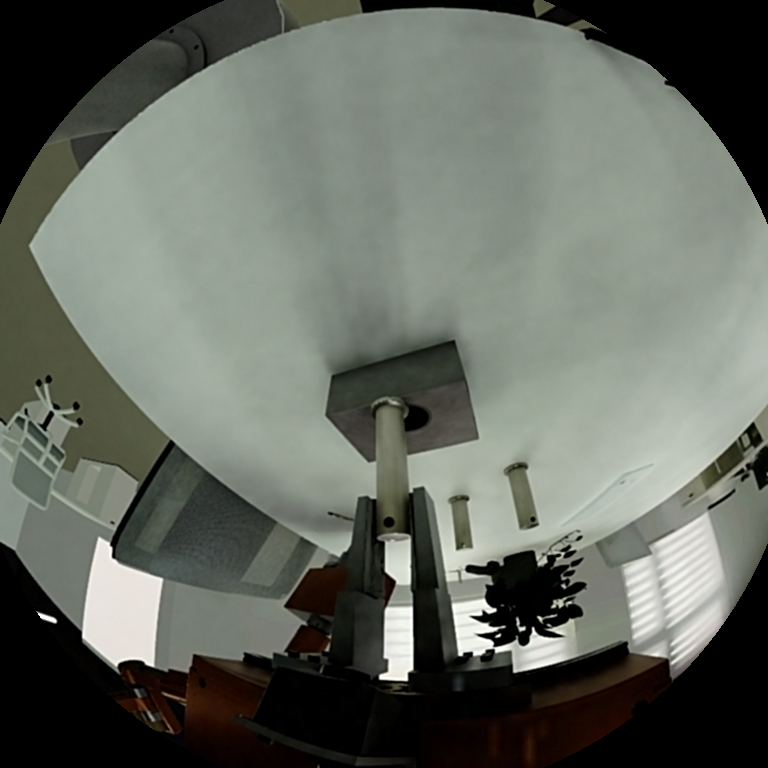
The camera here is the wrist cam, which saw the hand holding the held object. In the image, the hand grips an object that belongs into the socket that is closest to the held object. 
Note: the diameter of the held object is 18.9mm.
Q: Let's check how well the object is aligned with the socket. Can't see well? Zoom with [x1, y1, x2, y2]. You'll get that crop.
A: [240, 350, 450, 560]
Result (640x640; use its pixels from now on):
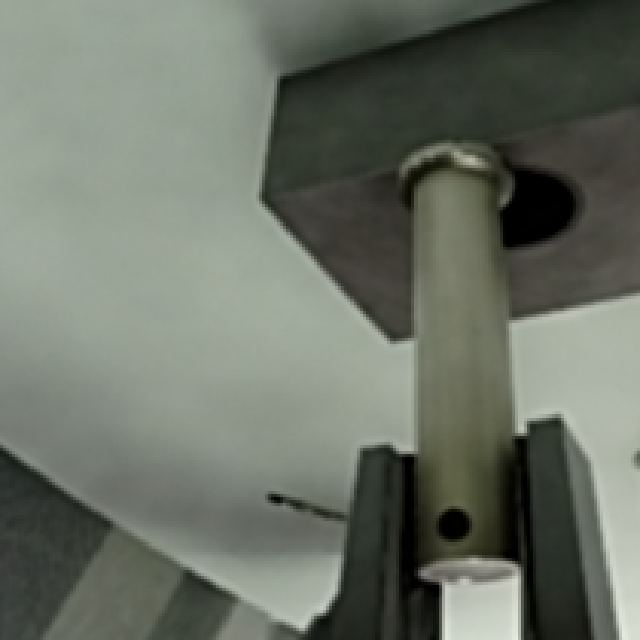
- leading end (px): (455, 178)
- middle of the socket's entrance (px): (512, 210)
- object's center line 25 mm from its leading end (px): (461, 312)
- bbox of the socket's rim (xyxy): [449, 171, 575, 245]
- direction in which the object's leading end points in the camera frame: [-0.02, -0.72, 0.69]
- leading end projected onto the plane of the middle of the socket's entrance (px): (455, 177)
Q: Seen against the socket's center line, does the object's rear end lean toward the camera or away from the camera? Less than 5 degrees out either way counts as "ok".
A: ok
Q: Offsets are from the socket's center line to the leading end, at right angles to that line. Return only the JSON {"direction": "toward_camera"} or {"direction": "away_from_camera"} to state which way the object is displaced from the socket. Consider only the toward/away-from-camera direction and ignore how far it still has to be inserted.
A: {"direction": "toward_camera"}
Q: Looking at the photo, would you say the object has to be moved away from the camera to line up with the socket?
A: Yes
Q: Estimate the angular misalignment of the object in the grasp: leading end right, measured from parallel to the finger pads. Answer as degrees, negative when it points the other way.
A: 0
